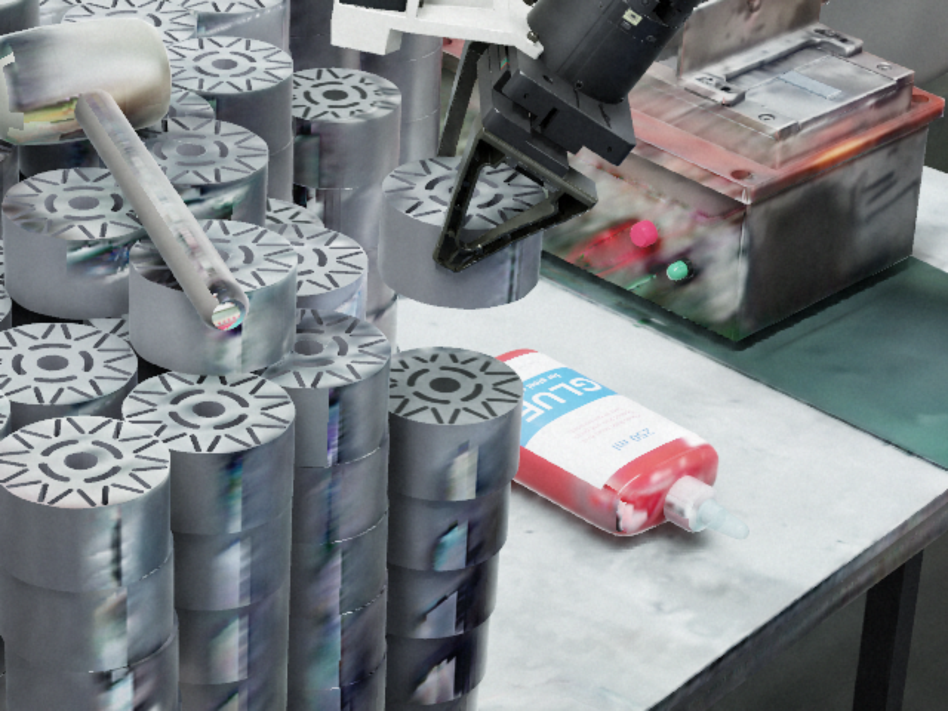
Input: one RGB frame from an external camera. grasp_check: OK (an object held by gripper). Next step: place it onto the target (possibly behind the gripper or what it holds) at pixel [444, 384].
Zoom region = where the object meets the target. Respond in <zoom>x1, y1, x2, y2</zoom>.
<zoom>330, 200, 620, 490</zoom>
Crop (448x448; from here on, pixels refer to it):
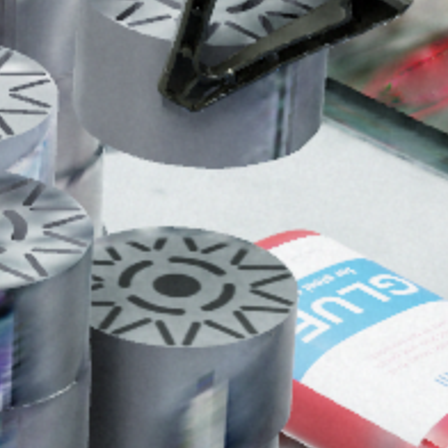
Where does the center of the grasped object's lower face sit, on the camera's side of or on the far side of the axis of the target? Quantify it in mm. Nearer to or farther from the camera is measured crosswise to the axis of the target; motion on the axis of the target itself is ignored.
far side, 0.7 mm
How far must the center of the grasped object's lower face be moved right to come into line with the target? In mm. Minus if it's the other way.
-3.4
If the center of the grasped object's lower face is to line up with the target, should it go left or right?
left
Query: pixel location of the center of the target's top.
(176,285)
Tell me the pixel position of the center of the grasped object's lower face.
(197,109)
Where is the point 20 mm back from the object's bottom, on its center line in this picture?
(201,49)
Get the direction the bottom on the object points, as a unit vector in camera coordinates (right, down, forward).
[-0.07, 0.87, 0.48]
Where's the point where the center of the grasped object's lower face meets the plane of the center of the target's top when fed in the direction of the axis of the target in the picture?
(187,284)
